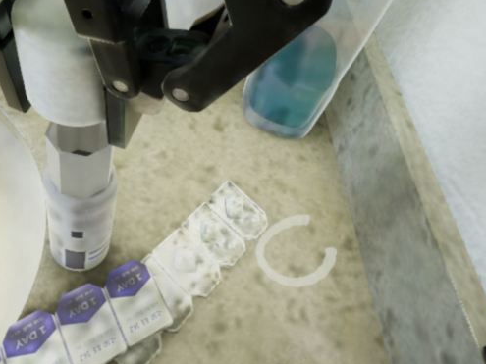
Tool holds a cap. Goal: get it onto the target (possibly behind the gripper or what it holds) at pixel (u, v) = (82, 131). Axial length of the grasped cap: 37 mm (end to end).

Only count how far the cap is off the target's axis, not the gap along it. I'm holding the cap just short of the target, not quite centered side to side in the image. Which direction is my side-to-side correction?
Rightward.

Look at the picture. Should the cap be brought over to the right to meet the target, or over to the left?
right

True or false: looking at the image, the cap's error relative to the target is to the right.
False

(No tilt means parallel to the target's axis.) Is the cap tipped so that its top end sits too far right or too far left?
left

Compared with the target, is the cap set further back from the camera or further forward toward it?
Further forward

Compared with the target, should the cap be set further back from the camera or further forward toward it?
Further back

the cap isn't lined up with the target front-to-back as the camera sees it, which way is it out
forward, toward the camera

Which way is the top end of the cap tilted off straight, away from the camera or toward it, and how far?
Toward the camera, 3 degrees

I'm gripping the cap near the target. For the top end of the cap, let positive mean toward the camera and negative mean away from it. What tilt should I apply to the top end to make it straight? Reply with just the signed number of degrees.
-3

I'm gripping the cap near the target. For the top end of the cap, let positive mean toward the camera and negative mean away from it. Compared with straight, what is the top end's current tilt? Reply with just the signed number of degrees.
3
